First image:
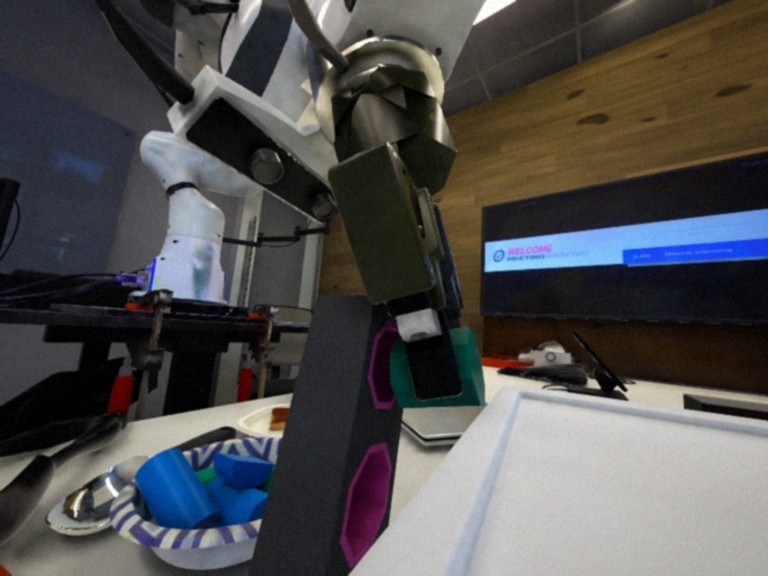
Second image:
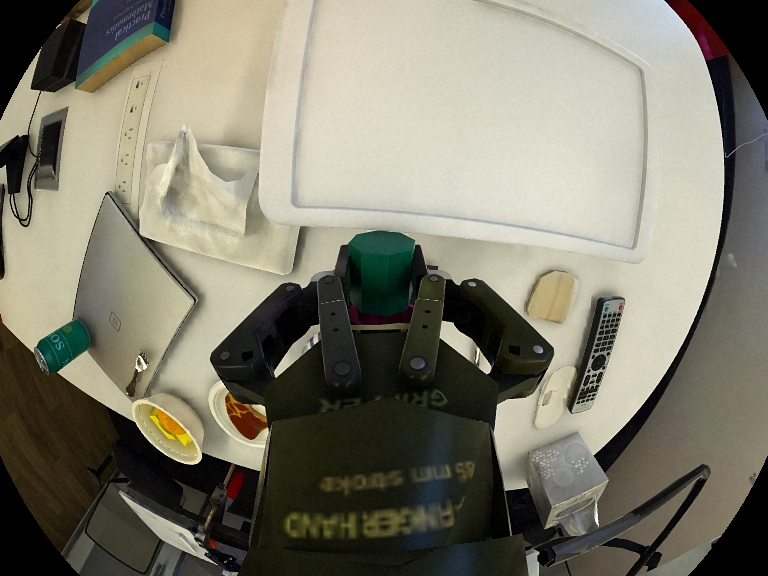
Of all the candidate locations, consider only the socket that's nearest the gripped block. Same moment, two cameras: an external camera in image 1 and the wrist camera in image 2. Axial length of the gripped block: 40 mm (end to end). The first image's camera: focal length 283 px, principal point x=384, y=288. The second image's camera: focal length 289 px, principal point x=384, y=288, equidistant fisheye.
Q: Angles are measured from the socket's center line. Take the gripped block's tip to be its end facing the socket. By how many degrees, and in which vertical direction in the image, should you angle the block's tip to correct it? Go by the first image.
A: 11° up
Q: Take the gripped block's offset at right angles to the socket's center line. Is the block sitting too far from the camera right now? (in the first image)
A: Yes
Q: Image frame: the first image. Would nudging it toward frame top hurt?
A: No
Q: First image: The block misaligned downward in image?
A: Yes
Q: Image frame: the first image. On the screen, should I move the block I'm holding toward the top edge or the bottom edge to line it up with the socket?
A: top
